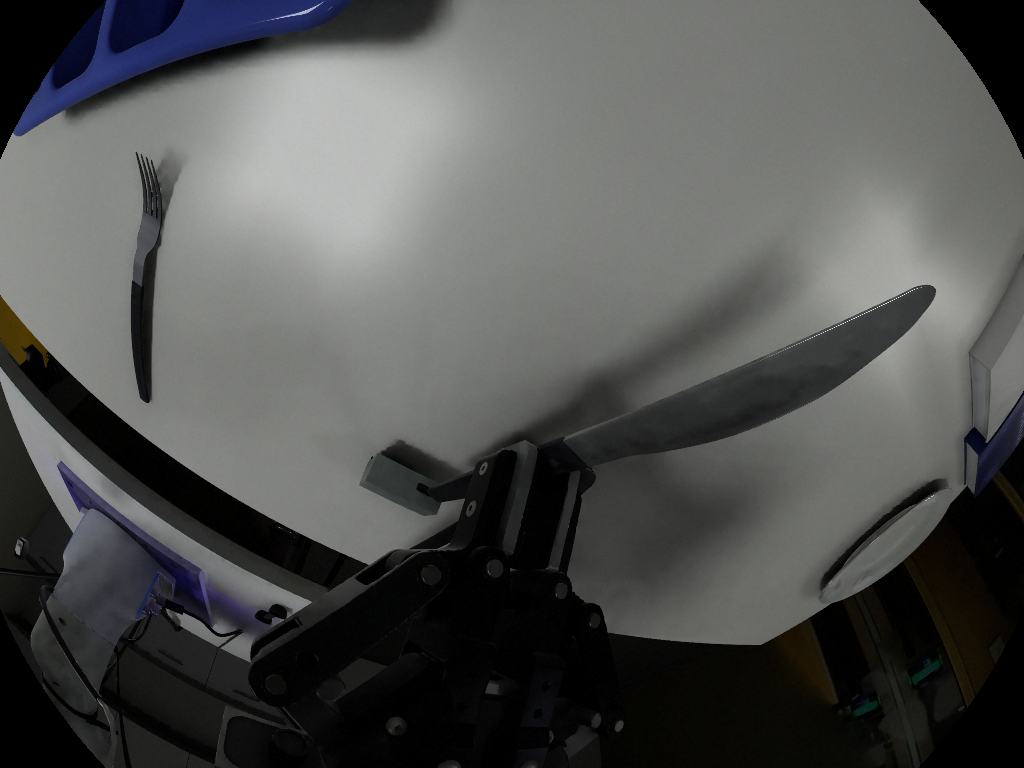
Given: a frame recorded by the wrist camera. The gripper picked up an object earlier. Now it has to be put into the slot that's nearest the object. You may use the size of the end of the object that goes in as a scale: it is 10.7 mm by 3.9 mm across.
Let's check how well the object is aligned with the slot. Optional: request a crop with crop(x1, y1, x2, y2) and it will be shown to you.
crop(370, 440, 470, 540)
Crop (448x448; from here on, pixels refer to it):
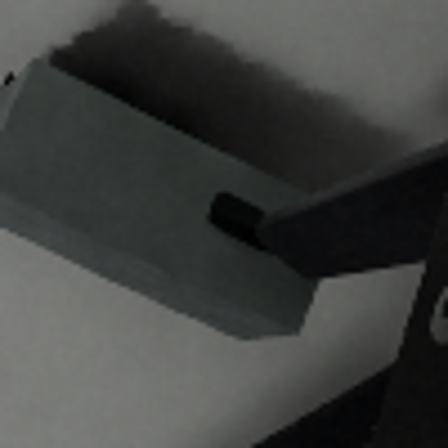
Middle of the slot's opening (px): (252, 226)
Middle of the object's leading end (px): (284, 249)
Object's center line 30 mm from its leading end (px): (394, 220)
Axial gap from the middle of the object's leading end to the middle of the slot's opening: 9 mm
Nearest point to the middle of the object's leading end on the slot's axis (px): (275, 219)
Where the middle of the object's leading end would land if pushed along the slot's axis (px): (261, 255)

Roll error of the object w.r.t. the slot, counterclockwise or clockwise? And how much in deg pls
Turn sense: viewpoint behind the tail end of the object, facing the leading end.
Clockwise, 15 degrees

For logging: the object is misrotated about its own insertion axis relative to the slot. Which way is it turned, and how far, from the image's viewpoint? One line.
clockwise 15 degrees

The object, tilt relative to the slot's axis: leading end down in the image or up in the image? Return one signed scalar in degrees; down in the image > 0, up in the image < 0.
0

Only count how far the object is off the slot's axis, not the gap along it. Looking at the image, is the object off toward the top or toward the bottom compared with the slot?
It's off toward the bottom of the image.

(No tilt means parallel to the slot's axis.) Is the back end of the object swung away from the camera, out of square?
Yes
